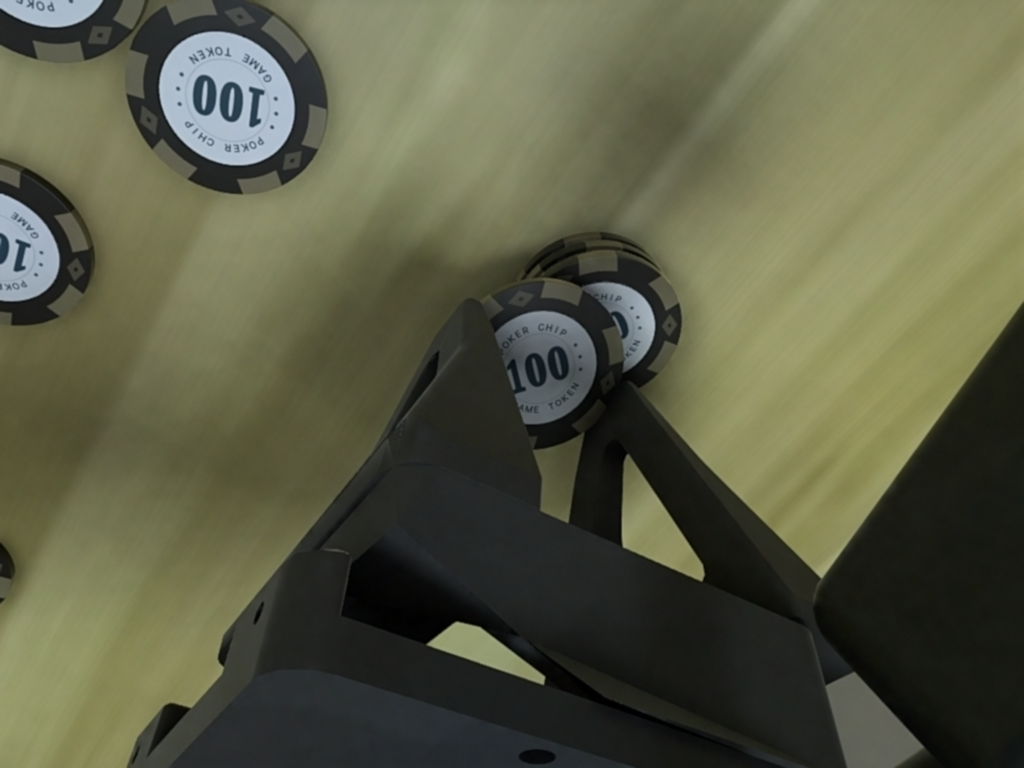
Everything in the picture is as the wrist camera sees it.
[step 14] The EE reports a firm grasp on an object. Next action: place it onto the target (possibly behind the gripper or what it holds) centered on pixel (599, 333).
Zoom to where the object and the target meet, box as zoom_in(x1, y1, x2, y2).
zoom_in(220, 90, 800, 670)
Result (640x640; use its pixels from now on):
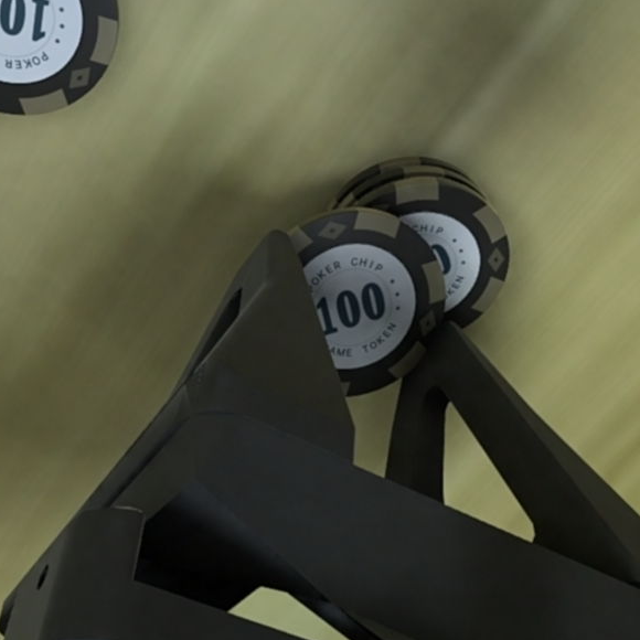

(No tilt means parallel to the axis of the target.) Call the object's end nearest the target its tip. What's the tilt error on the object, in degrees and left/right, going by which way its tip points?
10.3° left

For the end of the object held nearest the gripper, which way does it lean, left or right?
right

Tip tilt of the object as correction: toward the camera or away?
As correction, the tip should be tilted 9.1° toward the camera.

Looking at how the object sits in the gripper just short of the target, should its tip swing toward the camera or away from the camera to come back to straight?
Its tip should swing 9.1° toward the camera.

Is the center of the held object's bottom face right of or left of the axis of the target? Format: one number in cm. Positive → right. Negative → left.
-1.6
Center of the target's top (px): (419, 268)
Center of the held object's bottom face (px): (347, 302)
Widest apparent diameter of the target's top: 186 px
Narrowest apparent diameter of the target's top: 156 px
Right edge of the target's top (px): (510, 242)
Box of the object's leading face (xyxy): [251, 207, 440, 391]
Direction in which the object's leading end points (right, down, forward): [-0.22, -0.36, 0.91]
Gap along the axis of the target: 1.2 cm
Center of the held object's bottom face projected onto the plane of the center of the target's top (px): (341, 274)
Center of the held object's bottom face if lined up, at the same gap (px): (429, 296)
